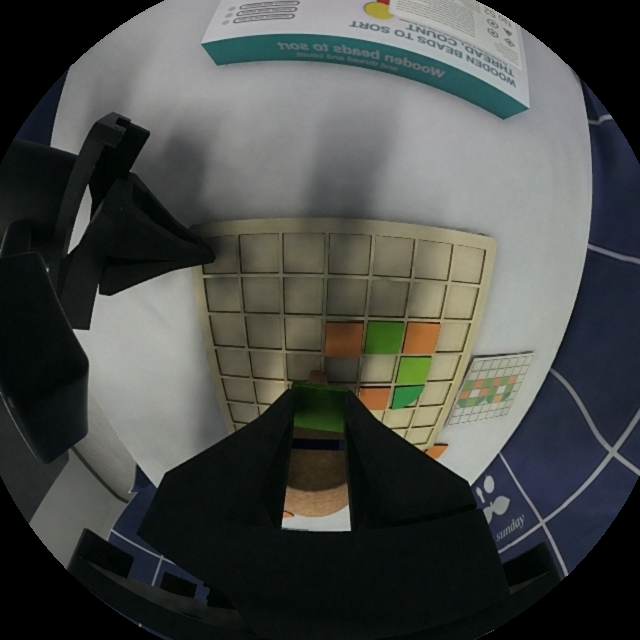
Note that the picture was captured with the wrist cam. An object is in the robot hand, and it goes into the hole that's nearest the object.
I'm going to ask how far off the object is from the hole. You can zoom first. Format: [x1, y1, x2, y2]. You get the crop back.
[250, 360, 370, 480]
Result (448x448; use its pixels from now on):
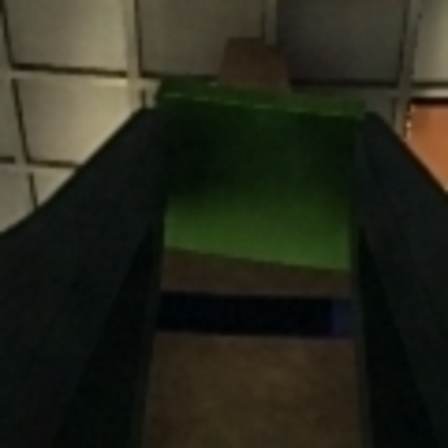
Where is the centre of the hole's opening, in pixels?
(236, 314)
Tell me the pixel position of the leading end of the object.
(257, 251)
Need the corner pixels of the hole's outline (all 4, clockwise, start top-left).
(141, 292), (334, 300), (336, 335), (135, 326)
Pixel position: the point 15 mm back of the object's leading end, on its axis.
(261, 168)
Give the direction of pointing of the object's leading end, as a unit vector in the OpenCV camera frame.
[-0.03, 0.95, 0.32]
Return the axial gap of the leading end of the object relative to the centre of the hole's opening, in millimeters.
14.5
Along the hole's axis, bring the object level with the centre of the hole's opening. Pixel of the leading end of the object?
(256, 313)
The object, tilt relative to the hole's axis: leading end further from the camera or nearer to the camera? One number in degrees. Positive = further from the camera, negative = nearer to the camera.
-5
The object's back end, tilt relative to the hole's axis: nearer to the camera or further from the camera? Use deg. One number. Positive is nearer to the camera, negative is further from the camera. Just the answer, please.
-5
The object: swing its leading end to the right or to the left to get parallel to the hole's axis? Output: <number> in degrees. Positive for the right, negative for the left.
1
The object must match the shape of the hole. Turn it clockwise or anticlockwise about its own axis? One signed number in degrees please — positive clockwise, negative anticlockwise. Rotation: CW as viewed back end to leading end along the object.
-7
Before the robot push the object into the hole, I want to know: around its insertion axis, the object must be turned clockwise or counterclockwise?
Counterclockwise
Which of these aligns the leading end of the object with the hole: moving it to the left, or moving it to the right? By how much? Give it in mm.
2.9 mm left
